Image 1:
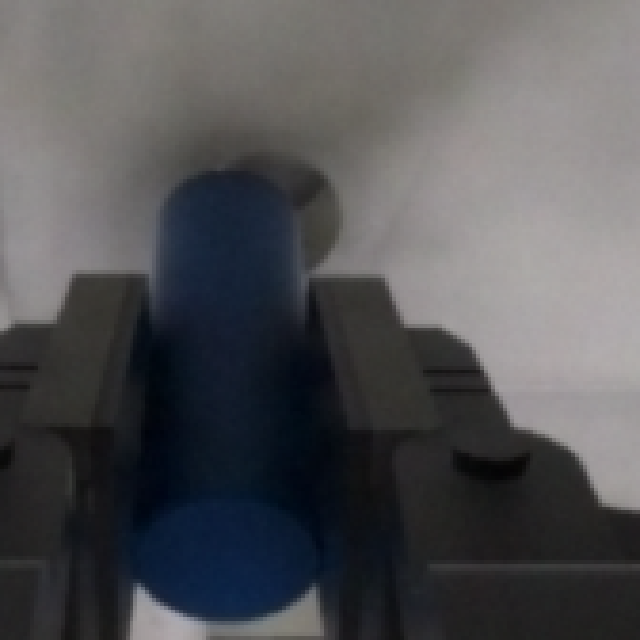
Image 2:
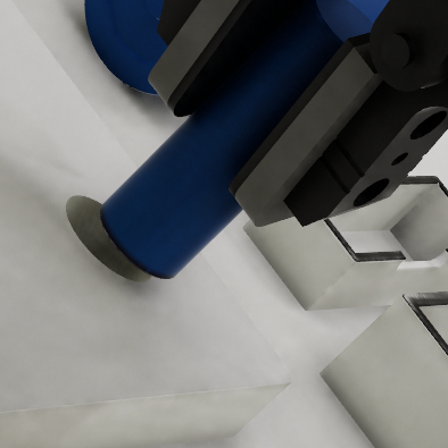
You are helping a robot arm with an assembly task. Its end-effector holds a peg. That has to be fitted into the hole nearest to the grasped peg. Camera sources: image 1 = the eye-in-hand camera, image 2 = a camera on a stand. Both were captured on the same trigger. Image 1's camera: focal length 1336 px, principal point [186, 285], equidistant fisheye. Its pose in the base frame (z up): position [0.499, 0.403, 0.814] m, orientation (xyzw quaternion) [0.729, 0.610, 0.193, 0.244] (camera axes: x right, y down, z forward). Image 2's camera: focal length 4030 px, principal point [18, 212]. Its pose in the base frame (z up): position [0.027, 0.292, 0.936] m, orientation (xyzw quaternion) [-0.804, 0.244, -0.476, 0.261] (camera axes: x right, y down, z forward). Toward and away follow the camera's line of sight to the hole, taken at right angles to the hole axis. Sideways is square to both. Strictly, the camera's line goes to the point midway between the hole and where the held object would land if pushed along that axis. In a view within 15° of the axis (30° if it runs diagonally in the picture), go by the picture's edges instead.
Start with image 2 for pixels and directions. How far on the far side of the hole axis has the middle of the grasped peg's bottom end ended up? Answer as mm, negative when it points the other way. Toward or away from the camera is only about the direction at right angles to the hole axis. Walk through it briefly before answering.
Image 2: leading end at [137, 241], hole at [109, 237]
Image 1: leading end at [227, 229], hole at [264, 221]
Let g be the gap along the axis, d the offset away from image 2's camera, and s the offset downward in image 2
s ≈ 3.4 mm
In image 2 it looks 2.5 mm out along the axis: 0.92 g + 0.4 d = 2.5
In image 1 it looks 0.6 mm out along the axis: 0.55 g + 0.8 d + 0.23 s = 0.6
Solving: g = 4.0 mm, d = -3.0 mm
So: -3.0
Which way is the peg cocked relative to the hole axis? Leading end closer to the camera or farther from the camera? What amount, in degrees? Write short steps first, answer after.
If it were straight, the peg would be seen about 67° from end-on
It's seen about 65° from end-on
Its rear end leans 67 - 65 = 2° closer to the camera, so its leading end points farther from the camera
So: 2° farther
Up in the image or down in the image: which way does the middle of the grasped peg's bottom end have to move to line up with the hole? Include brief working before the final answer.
Leading end at [137, 241], hole at [109, 237]
Gap along the axis ≈ 4.1 mm
Pushed straight in, it lands at [119, 259]
Its miss has a component of 22.1 px down in the image
Scale that way ≈ 6.56 px/mm
Offset = 22.1 / 6.56 = 3.4 mm
So: up
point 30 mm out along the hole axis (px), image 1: [274, 398]
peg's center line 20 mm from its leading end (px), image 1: [227, 342]
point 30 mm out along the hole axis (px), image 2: [239, 108]
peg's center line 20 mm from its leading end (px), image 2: [223, 156]
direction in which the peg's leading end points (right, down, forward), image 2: [-0.63, 0.64, 0.43]
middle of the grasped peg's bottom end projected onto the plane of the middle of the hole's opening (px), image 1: [227, 209]
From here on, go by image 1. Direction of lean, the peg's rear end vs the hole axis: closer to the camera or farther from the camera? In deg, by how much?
1° closer
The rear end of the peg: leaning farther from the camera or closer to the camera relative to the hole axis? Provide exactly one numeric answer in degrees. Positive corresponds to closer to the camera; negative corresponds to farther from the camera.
1
